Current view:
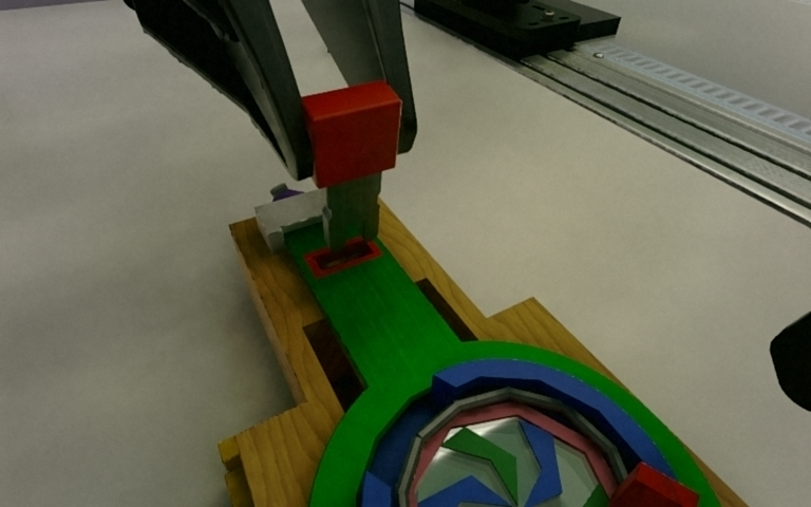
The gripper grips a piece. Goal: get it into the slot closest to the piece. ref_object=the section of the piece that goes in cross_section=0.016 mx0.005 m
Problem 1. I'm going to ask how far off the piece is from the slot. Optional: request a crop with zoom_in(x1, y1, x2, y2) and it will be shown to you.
zoom_in(200, 70, 520, 390)
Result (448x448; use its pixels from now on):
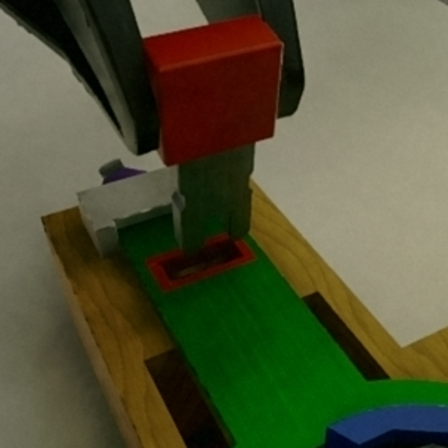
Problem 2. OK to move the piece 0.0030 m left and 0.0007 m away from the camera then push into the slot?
No. Swing the piece's top 2.5° left and 9.8° away from the camera, pivoting on its bottom. Then make that move, and guide it straight in.
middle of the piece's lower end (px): (213, 245)
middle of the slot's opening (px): (201, 259)
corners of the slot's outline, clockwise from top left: (159, 263), (229, 239), (241, 255), (170, 281)
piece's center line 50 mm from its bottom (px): (211, 50)
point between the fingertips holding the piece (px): (220, 76)
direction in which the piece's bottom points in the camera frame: [-0.09, 0.62, 0.78]
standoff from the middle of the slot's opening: 0.0046 m
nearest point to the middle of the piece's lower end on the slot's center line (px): (199, 244)
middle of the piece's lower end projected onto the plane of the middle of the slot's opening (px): (214, 260)
